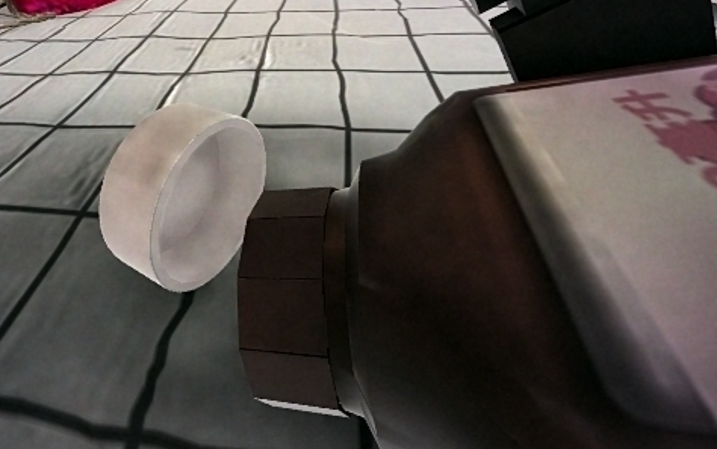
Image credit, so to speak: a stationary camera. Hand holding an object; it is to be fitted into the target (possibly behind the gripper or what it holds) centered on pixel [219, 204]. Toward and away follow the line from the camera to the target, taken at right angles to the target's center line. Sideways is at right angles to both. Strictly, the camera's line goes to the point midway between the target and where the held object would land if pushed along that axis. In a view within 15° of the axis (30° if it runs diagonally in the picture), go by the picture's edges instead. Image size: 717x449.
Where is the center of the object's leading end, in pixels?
[274, 287]
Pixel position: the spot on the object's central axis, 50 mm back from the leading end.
[691, 301]
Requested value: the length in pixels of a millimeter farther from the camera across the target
2.5
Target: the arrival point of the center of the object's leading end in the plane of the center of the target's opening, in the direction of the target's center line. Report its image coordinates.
[184, 240]
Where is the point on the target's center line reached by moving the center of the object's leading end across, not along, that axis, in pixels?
[304, 241]
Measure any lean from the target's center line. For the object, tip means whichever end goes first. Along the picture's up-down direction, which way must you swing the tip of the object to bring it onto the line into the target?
Upward
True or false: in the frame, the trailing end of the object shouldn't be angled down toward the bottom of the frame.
False
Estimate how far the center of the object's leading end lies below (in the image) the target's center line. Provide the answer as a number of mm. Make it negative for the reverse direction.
9
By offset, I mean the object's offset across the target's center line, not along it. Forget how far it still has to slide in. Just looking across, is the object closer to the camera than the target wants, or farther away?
closer
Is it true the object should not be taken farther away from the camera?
No
